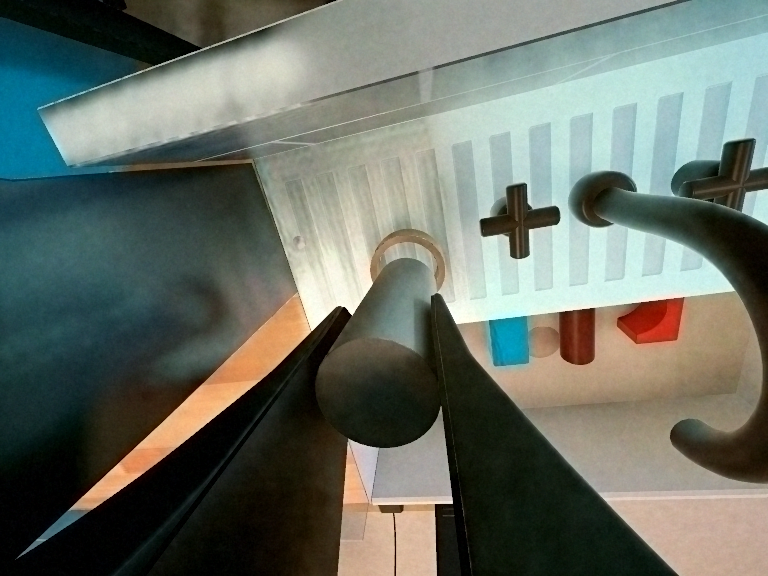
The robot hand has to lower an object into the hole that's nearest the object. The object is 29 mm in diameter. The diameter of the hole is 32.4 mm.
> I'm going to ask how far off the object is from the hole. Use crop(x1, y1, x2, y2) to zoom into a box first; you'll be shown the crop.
crop(230, 160, 540, 470)
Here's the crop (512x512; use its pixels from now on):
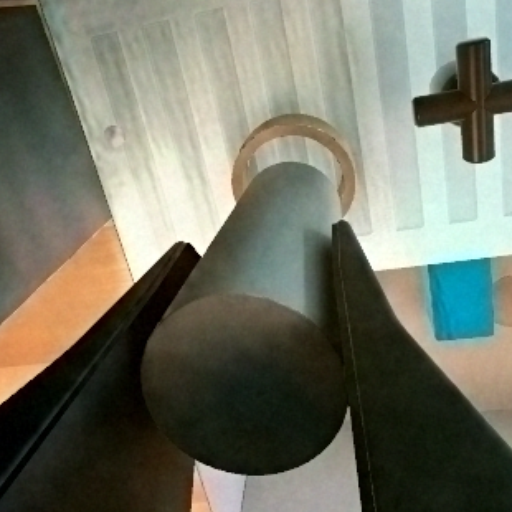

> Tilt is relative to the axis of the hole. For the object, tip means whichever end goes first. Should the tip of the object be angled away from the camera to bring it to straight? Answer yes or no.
no

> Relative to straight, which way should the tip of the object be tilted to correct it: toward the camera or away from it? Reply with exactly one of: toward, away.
toward

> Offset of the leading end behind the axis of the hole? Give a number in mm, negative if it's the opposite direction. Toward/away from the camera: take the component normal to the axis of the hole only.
1.4

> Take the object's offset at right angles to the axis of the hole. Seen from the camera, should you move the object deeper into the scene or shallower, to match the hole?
Shallower

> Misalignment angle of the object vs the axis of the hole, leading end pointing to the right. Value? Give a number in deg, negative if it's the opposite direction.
2

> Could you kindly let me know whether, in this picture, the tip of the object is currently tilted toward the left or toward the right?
The tip is tilted toward the right.

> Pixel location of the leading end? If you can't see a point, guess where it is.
(291, 209)

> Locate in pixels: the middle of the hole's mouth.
(292, 185)

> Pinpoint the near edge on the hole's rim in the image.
(299, 136)

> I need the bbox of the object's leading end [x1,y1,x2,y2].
[242, 161, 340, 255]

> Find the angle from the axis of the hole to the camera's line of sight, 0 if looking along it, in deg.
20

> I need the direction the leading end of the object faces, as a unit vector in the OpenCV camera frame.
[0.14, -0.28, 0.95]

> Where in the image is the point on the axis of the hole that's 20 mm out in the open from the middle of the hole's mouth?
(289, 209)

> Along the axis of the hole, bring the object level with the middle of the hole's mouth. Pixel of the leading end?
(293, 189)

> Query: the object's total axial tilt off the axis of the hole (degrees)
7
